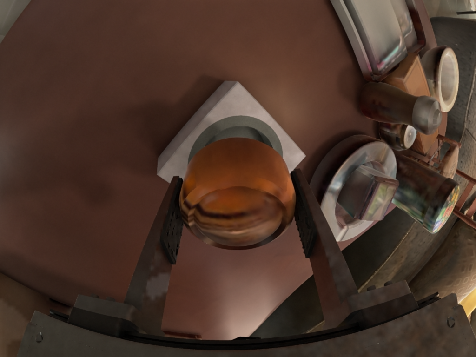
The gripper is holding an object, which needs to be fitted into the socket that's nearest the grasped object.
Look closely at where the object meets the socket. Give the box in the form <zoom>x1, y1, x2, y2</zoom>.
<zoom>130, 90, 310, 270</zoom>
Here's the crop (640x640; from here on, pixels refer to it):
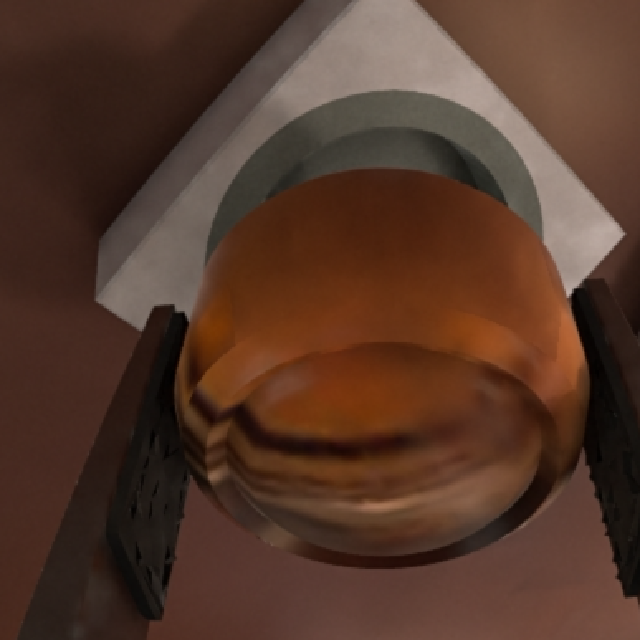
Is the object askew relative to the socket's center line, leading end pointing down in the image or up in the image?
Up
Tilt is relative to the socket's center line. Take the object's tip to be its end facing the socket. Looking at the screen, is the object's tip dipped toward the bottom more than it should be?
No
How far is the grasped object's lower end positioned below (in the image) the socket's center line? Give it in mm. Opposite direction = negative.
-8
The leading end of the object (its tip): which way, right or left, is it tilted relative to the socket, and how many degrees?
Right, 16.1°
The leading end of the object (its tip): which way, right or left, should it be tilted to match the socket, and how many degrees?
Left, 16.1°
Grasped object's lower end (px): (380, 313)
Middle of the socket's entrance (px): (384, 268)
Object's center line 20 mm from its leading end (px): (382, 388)
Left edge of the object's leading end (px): (211, 305)
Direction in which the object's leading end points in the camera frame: [-0.02, -0.64, 0.77]
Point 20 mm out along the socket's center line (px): (412, 302)
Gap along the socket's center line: 38 mm
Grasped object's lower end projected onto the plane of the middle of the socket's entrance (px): (331, 243)
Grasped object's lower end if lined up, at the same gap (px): (442, 339)
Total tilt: 21.3°
